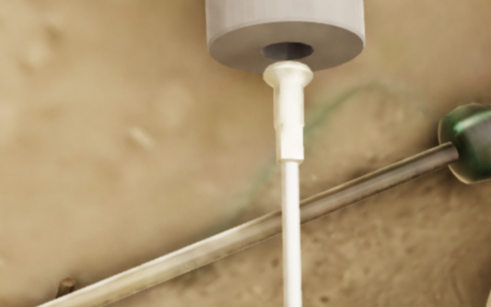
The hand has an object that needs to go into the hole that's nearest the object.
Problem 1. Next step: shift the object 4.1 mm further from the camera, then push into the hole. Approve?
No. Swing the object's rear end 6 degrees further from the camera, pivoting on its leading end. Then make that move, and slide it straight in.

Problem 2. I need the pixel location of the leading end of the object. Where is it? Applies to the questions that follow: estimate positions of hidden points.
(287, 66)

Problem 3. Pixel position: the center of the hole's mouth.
(287, 51)

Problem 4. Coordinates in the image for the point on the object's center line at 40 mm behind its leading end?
(292, 283)

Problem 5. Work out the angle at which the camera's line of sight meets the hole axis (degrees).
71 degrees

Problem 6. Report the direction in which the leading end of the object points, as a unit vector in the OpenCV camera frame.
[-0.03, -0.99, 0.15]

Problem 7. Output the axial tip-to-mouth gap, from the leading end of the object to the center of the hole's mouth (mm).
4.1 mm

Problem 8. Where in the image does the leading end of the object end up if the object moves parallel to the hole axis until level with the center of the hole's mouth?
(286, 44)
